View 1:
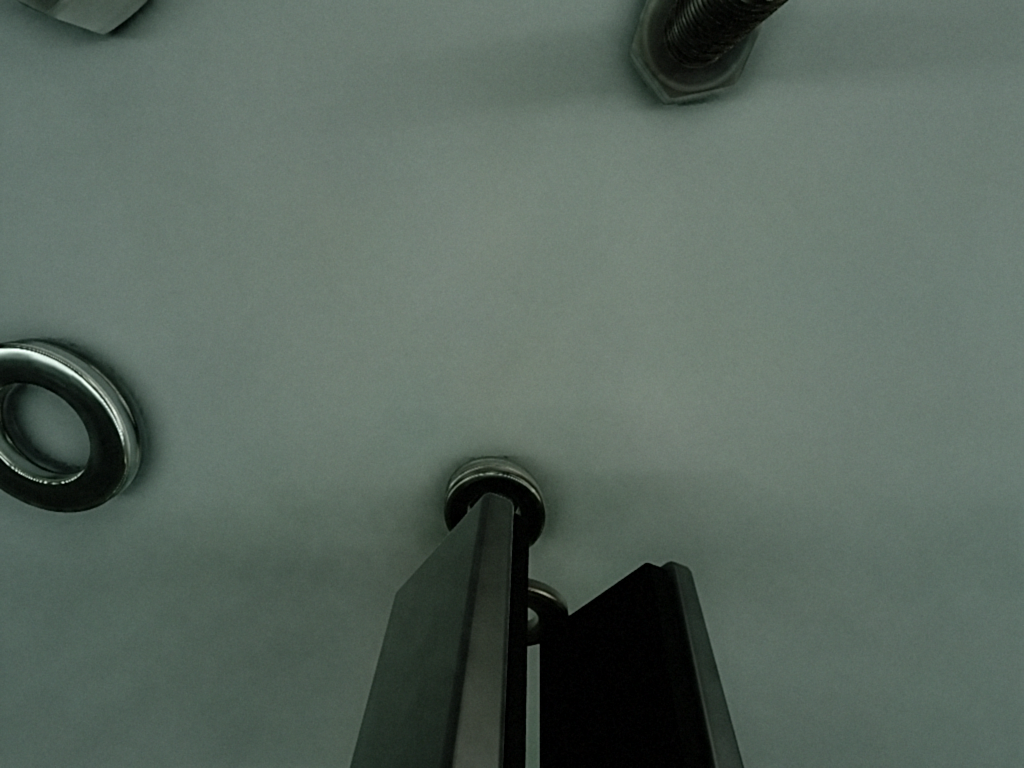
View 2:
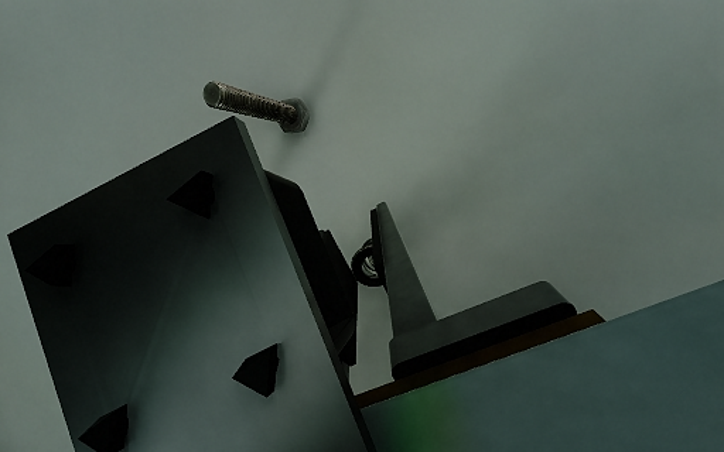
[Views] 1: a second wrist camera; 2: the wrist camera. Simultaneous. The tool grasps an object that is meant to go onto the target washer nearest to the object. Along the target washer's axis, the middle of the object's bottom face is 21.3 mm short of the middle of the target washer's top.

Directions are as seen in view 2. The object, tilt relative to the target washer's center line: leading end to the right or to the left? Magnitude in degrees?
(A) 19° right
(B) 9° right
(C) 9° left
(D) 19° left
D

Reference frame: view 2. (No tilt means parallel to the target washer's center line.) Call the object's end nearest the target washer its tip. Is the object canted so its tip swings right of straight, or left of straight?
Left

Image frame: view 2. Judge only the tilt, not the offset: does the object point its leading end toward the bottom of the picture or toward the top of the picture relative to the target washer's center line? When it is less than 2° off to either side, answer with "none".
Up

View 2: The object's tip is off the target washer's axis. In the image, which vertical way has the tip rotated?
Up

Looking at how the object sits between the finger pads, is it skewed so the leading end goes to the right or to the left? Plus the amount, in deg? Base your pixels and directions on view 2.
Hard to tell from this view: somewhere between 24° left and 48° right. I'd look again from closer, or from another side.

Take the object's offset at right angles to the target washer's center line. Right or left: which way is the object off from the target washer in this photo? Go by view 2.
It's off to the right.

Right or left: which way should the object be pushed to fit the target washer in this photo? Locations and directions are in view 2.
It should be pushed to the left.

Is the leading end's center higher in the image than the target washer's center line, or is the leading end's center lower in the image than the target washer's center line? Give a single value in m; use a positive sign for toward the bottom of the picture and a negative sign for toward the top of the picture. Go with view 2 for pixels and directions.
-0.0019

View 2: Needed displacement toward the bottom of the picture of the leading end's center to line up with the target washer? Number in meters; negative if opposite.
0.0019

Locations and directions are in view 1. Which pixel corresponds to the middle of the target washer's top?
[493, 516]

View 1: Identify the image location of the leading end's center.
[504, 607]

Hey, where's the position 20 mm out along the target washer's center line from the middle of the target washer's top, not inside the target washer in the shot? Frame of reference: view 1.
[479, 588]

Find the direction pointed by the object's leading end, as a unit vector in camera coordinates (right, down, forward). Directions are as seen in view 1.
[0.03, -0.65, 0.76]

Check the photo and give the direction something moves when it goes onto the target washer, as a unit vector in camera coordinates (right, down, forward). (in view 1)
[0.08, -0.33, 0.94]

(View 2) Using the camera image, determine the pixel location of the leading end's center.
[373, 265]

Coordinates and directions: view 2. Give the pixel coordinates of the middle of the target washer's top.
[378, 256]

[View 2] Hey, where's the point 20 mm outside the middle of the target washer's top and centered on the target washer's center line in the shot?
[365, 267]

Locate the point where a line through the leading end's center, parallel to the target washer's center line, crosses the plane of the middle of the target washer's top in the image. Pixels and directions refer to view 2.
[386, 253]

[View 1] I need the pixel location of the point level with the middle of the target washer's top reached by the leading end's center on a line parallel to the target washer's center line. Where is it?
[514, 528]
